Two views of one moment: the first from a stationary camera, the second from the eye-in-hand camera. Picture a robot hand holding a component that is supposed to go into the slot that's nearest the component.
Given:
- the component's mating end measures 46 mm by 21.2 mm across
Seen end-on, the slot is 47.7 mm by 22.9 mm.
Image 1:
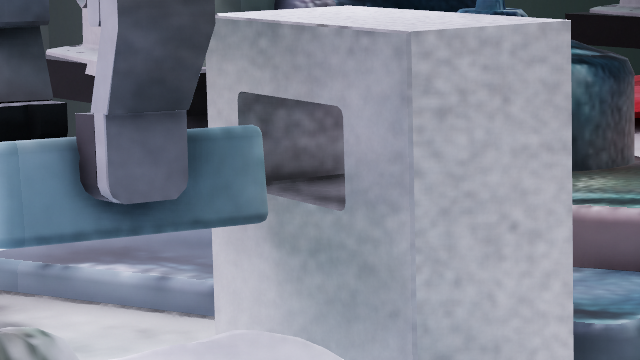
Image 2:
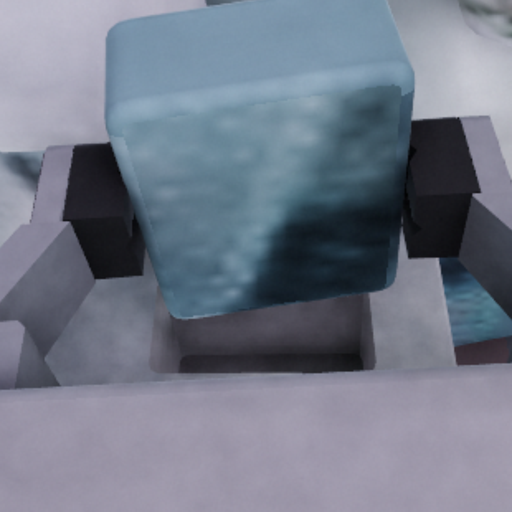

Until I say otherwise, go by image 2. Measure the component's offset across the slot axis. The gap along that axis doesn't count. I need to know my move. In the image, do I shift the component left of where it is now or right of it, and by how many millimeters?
Left of it, 4.4 mm
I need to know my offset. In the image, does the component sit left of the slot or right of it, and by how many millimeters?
Right of it, 4.4 mm
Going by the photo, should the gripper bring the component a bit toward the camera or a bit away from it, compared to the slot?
A bit toward the camera, 4.5 mm.
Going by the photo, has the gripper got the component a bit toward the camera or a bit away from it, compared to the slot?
A bit away from the camera, 4.5 mm.
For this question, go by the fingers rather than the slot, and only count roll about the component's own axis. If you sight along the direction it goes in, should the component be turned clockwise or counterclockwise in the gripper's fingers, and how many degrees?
Clockwise, 4.9 degrees
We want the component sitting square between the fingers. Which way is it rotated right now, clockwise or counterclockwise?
Right now it's rotated counterclockwise, by 4.9°.
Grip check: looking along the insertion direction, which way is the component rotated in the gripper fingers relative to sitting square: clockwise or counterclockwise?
Counterclockwise
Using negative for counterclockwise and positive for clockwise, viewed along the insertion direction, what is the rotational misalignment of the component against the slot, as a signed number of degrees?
-7.5°
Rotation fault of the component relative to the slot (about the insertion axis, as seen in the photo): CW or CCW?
CCW
